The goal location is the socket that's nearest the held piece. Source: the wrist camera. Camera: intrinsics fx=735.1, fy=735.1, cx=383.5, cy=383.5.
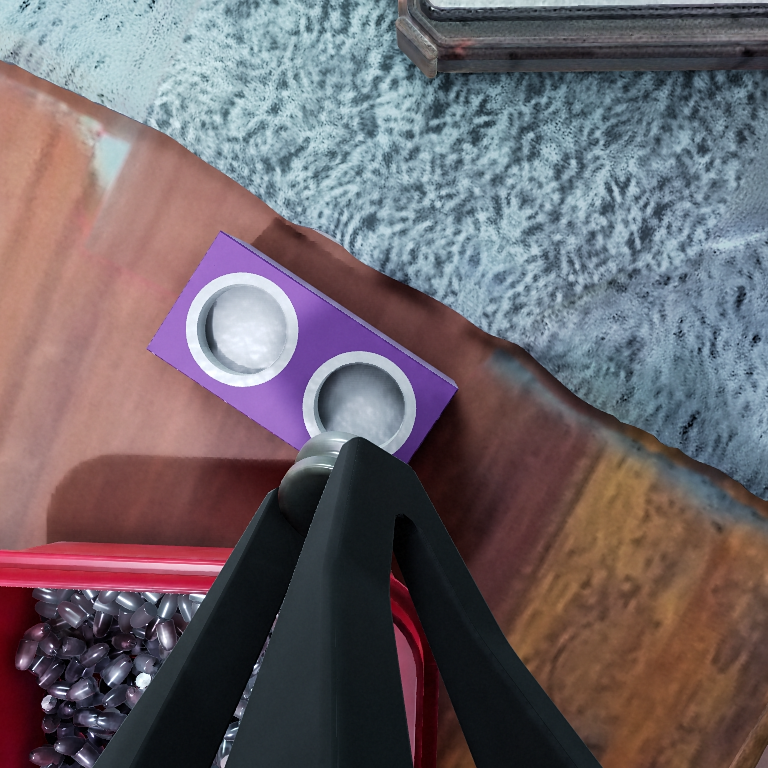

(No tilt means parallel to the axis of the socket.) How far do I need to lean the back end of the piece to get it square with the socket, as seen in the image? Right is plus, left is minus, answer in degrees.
10.4°
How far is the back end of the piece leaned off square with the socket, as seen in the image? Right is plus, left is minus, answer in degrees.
-10.4°
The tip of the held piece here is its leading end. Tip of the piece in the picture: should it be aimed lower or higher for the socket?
lower
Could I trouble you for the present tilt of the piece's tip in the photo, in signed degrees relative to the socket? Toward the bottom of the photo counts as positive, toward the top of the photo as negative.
-23.5°
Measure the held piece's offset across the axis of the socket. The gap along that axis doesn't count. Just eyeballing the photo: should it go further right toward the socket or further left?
It should go further left.
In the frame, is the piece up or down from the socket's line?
It's down from the line in the frame.
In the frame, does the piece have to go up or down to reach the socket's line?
It has to go up in the frame.
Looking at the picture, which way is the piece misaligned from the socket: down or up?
Down
